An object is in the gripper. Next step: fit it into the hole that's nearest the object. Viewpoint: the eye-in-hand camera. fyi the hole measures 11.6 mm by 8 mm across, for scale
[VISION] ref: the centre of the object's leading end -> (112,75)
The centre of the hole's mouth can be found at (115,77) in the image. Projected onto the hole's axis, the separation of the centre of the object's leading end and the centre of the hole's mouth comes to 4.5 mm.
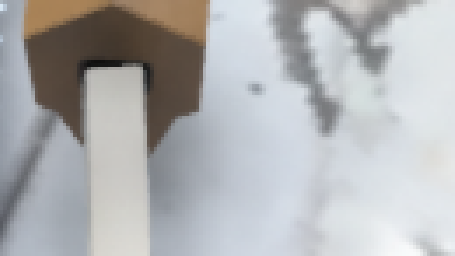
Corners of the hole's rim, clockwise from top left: (80,59), (149,62), (149,93), (83,90)
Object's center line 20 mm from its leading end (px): (117,190)
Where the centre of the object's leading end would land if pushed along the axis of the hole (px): (114,51)
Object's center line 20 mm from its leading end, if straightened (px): (102,188)
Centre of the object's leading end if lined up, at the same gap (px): (113,100)

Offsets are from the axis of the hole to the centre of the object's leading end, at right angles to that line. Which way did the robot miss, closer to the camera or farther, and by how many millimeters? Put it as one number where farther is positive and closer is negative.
-6.4 mm

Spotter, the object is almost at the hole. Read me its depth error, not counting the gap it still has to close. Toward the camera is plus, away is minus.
+6.4 mm

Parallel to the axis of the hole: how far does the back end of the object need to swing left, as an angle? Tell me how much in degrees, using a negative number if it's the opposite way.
7

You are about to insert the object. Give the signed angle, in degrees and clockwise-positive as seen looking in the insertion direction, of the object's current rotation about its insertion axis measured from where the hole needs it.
+8°

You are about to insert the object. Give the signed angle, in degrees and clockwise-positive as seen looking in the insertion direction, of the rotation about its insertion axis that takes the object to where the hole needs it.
-8°
